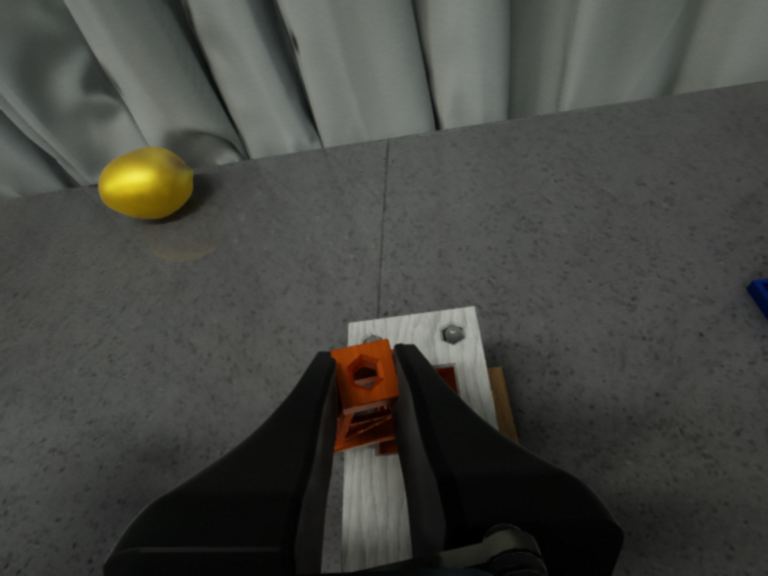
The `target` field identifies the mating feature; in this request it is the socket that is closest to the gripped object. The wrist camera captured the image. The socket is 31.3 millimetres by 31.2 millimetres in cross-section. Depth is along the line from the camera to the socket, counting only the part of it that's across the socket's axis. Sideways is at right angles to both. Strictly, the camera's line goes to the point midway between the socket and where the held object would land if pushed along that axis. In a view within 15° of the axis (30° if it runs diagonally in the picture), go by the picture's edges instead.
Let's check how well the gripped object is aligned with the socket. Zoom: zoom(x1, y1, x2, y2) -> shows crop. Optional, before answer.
zoom(200, 240, 500, 540)
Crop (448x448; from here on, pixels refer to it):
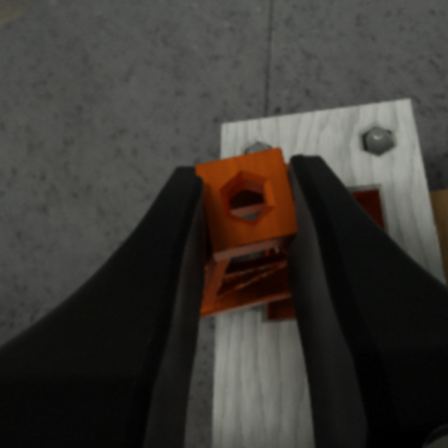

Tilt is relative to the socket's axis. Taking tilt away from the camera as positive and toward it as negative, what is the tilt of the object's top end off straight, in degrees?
-16°

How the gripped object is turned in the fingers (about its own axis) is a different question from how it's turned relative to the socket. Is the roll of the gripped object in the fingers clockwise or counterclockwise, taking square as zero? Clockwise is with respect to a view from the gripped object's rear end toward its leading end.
Counterclockwise

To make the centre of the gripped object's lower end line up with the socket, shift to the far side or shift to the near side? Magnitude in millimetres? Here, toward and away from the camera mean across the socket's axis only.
Near side, 7.9 mm

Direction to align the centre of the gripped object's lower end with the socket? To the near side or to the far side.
Near side

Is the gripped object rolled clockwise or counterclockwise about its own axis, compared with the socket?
Counterclockwise

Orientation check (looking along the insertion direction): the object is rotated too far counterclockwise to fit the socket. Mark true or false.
True

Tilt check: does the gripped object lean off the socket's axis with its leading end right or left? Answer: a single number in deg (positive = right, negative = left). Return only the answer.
-8

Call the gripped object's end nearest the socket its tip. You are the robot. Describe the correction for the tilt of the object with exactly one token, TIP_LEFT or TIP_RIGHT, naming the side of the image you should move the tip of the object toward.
TIP_RIGHT

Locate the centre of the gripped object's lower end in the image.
(246, 241)

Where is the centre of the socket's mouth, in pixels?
(324, 249)

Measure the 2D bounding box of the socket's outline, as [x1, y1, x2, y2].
[261, 185, 398, 321]

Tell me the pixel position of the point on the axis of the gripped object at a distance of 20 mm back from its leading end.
(246, 223)

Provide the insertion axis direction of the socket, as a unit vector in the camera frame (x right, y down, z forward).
[0.20, 0.59, 0.78]

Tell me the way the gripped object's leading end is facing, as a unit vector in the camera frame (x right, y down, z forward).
[-0.05, 0.45, 0.89]

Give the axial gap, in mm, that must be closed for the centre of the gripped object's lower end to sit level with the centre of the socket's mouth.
8.4 mm

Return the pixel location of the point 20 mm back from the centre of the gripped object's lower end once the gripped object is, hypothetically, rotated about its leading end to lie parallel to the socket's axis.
(225, 207)

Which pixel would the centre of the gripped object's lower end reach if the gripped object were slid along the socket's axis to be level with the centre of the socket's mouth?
(254, 254)

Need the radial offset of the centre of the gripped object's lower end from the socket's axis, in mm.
18.3 mm
